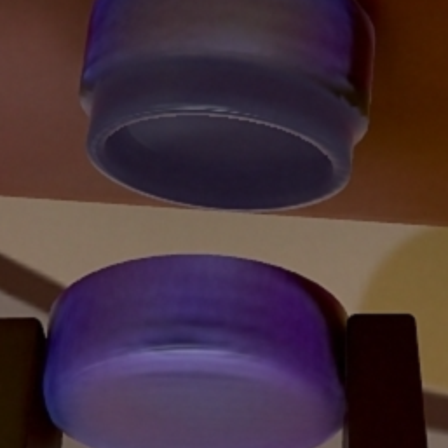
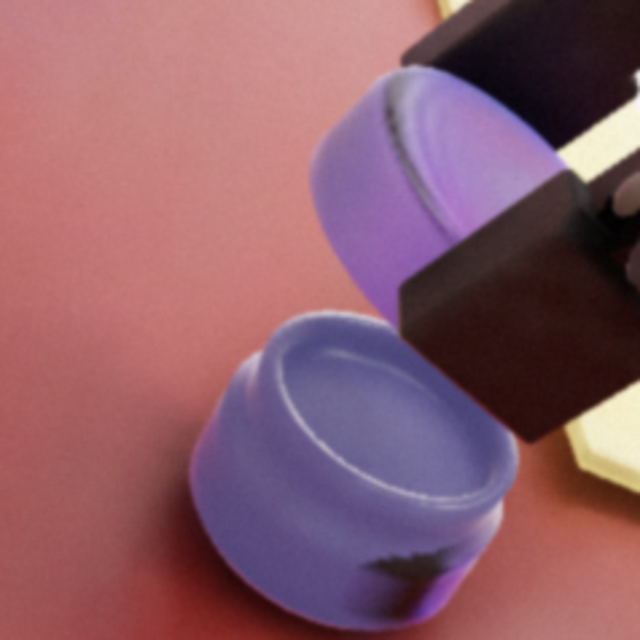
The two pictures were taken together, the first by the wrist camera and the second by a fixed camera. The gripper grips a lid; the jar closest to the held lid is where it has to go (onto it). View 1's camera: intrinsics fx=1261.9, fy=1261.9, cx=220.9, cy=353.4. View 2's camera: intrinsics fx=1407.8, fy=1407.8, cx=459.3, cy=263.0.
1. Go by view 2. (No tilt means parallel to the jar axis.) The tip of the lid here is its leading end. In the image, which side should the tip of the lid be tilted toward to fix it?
Right
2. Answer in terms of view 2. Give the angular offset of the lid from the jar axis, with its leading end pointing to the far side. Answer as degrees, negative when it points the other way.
0
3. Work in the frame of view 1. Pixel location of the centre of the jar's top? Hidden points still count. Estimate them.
(217, 165)
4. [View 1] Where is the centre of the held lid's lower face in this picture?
(199, 333)
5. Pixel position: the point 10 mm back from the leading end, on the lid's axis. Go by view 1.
(197, 411)
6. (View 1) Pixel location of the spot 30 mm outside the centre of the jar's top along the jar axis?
(191, 417)
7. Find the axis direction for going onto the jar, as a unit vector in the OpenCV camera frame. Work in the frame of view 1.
[0.10, -0.97, 0.23]
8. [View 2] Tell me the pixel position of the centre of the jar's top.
(395, 404)
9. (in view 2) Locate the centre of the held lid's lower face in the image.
(444, 256)
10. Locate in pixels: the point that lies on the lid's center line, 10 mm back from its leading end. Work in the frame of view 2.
(509, 196)
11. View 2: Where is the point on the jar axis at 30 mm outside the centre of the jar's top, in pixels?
(524, 191)
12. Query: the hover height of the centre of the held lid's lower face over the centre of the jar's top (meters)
0.0194 m
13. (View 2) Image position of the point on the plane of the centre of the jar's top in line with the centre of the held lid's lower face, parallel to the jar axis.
(364, 391)
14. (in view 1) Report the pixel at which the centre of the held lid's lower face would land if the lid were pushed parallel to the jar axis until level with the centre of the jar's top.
(216, 177)
